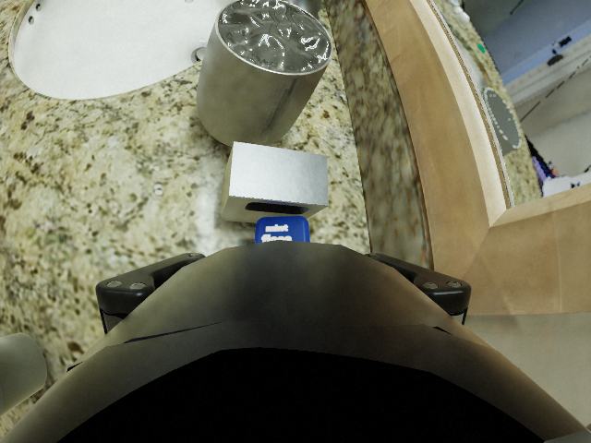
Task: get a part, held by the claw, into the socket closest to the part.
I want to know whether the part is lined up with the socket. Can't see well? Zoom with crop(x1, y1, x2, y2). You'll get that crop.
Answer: crop(210, 170, 340, 300)
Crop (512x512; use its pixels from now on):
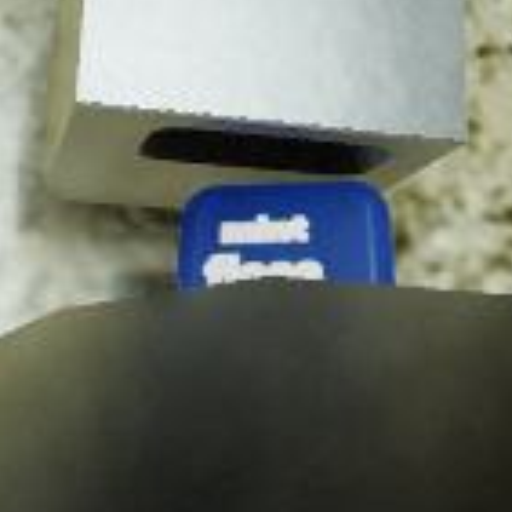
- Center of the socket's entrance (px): (265, 153)
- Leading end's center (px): (287, 194)
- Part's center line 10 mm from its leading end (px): (286, 246)
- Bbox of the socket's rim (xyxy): [138, 128, 390, 175]
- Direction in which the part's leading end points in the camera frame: [0.00, -0.89, 0.45]
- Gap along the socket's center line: 5.7 mm
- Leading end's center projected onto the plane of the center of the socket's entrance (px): (288, 163)
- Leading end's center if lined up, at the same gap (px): (264, 185)
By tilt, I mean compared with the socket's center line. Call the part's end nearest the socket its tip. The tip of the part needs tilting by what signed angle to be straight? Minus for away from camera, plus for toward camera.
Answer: +14°
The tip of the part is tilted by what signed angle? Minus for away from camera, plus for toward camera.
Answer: -14°
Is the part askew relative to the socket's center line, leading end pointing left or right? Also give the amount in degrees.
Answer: 0 degrees
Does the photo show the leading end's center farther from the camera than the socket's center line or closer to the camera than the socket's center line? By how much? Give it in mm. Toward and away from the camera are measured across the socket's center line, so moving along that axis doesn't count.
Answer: Unclear from this view: somewhere between 1.0 mm farther and 11.0 mm farther. I'd look again from closer, or from another side.
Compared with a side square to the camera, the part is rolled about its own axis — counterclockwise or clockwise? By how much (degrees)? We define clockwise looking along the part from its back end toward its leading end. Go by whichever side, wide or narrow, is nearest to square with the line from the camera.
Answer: 6 degrees counterclockwise
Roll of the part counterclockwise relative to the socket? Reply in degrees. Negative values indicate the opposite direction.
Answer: 23
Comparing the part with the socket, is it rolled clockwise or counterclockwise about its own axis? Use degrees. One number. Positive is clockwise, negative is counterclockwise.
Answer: -23
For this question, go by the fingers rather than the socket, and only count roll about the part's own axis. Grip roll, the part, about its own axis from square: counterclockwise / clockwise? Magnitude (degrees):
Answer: 7 degrees counterclockwise
